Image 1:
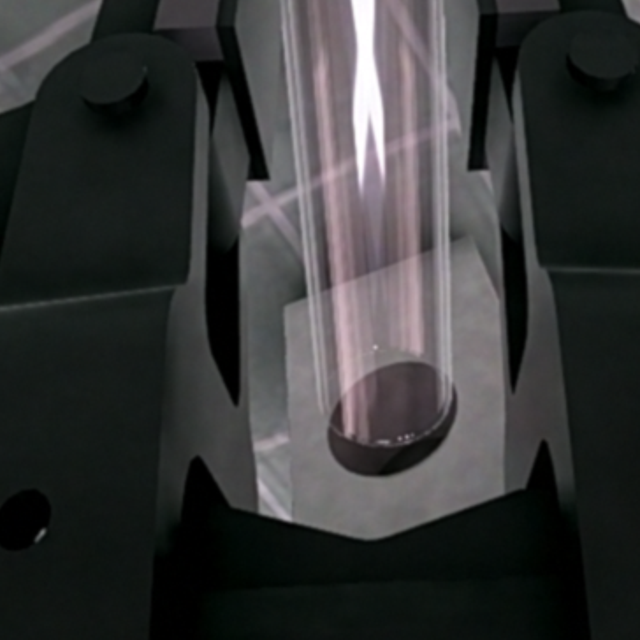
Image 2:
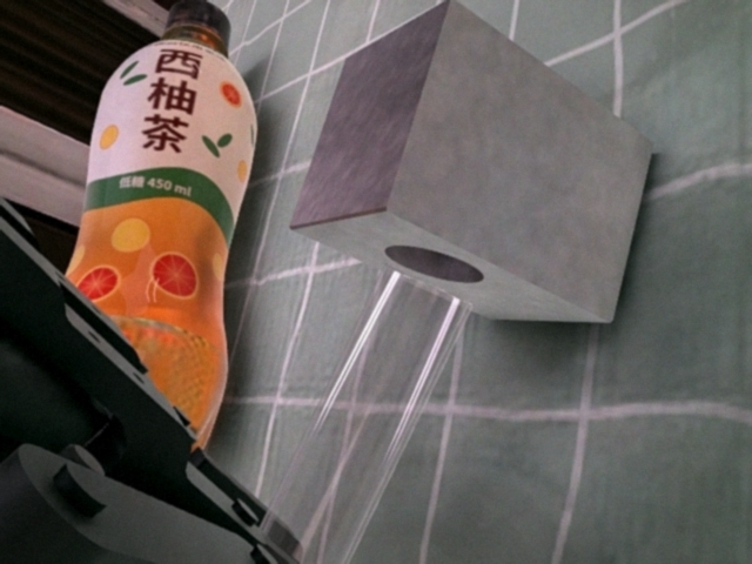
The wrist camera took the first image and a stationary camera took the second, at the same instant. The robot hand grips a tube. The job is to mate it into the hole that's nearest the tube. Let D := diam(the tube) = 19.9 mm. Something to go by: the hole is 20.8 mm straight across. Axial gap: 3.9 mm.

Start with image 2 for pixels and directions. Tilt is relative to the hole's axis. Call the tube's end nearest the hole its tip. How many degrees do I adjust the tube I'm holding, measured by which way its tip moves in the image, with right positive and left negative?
-9°
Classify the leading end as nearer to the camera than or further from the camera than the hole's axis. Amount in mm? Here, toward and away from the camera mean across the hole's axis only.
0.5 mm further
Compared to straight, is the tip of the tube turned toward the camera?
Yes
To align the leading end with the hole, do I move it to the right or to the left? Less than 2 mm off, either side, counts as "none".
none
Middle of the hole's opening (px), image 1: [391, 415]
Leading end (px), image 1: [385, 394]
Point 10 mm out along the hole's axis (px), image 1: [369, 368]
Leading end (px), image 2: [429, 283]
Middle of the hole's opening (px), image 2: [433, 264]
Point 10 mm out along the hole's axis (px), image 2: [420, 311]
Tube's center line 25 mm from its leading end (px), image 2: [376, 393]
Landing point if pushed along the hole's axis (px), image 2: [434, 265]
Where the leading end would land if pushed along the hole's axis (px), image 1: [393, 412]
